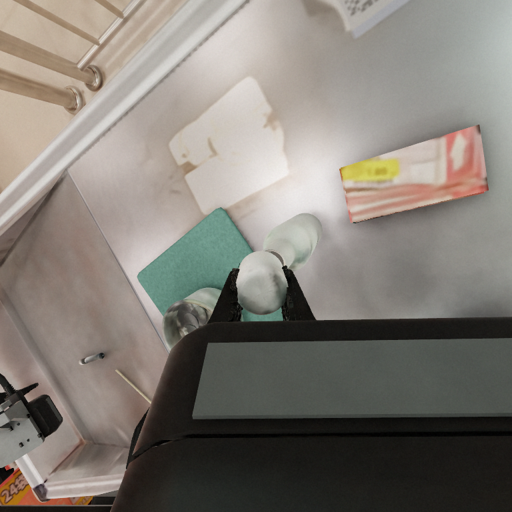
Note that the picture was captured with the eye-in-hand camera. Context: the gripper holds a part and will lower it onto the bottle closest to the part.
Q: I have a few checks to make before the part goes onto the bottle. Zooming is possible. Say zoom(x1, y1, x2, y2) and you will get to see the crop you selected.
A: zoom(190, 230, 300, 340)
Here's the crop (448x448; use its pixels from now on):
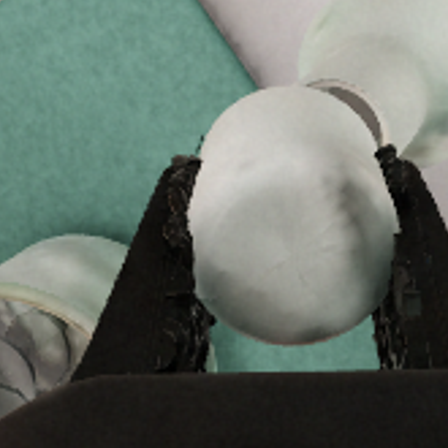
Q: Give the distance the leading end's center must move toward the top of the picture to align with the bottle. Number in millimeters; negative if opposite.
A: -0.4
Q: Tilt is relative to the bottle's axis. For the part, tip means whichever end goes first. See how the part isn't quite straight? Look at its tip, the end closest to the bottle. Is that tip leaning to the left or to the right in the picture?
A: Left
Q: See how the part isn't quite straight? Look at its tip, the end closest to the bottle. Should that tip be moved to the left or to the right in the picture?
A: Right
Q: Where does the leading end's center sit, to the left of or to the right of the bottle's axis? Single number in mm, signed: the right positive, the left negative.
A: -0.1
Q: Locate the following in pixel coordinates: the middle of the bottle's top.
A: [331, 136]
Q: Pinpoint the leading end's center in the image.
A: [289, 174]
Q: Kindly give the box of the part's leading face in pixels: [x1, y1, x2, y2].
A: [198, 86, 380, 259]
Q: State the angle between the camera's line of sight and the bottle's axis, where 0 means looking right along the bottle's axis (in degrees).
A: 22
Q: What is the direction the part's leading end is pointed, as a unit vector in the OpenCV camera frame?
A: [0.01, -0.26, 0.97]
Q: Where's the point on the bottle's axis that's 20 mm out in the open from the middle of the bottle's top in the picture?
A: [290, 177]
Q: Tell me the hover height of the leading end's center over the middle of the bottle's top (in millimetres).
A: 20.0
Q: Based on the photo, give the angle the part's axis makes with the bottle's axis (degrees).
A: 18
